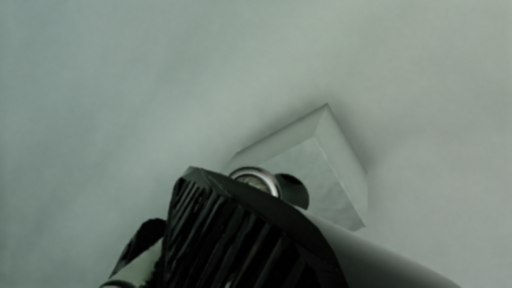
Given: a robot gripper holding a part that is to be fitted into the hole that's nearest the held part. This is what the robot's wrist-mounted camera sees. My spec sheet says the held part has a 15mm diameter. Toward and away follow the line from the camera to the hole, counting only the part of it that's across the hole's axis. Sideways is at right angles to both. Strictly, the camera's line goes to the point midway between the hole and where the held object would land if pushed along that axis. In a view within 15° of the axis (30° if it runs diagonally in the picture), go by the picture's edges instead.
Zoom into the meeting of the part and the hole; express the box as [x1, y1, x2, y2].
[180, 90, 370, 280]
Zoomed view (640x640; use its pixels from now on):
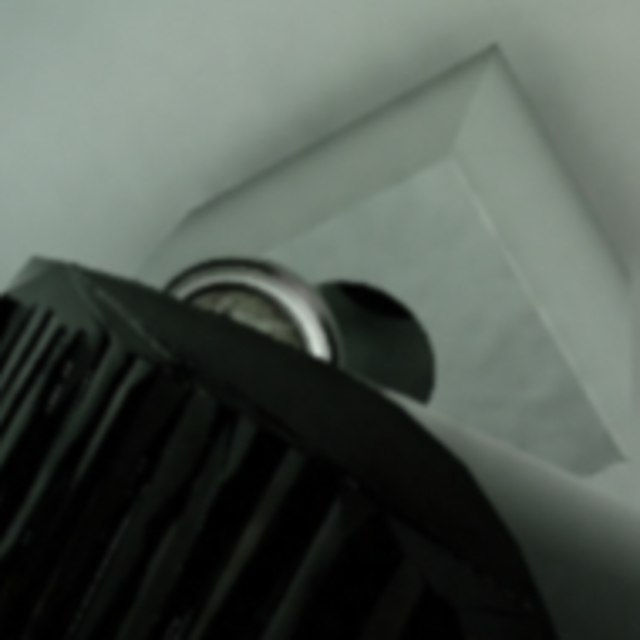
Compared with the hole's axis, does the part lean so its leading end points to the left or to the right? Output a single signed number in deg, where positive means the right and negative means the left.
6
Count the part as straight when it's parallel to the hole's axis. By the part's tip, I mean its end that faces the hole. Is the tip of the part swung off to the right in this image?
Yes.
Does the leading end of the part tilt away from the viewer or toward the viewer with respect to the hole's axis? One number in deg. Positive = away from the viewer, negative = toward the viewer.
3
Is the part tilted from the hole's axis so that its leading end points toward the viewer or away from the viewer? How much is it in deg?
away, 3 degrees
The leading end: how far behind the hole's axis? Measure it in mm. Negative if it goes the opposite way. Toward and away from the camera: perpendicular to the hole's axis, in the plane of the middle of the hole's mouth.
-7
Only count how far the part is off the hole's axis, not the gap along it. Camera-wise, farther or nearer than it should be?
Nearer
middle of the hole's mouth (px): (346, 364)
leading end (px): (246, 351)
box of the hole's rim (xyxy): [259, 280, 435, 445]
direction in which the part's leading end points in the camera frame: [0.32, -0.20, 0.93]
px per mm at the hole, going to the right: 11.4
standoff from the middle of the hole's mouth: 21 mm
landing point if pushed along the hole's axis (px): (305, 255)
